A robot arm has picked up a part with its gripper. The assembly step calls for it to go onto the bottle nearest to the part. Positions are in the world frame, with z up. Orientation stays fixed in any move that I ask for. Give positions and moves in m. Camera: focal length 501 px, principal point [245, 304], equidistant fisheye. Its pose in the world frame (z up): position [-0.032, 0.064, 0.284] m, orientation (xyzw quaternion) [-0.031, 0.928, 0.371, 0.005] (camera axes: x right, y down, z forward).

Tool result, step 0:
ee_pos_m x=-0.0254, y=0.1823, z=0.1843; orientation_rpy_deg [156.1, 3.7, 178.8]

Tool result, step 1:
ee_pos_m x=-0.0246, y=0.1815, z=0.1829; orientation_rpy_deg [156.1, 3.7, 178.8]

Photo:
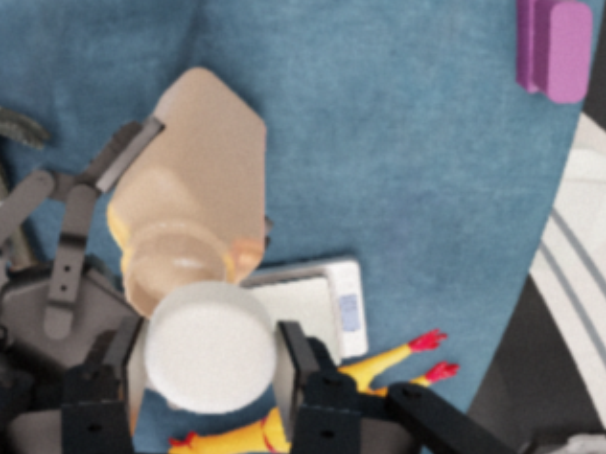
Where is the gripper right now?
x=-0.0246, y=0.1815, z=0.1829
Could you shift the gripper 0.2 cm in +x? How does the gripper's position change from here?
x=0.0020, y=0.0000, z=0.0000
